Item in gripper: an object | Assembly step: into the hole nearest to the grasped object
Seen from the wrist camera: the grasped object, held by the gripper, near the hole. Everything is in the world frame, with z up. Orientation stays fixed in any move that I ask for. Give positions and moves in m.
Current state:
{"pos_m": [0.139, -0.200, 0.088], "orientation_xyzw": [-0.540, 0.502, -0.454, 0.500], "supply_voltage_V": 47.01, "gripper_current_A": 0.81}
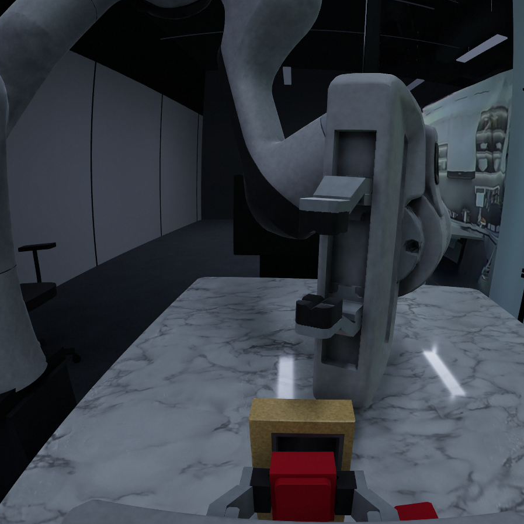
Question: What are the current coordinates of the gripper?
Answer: [0.139, -0.200, 0.088]

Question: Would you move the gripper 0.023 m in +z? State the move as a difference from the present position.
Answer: [0.000, 0.000, 0.023]
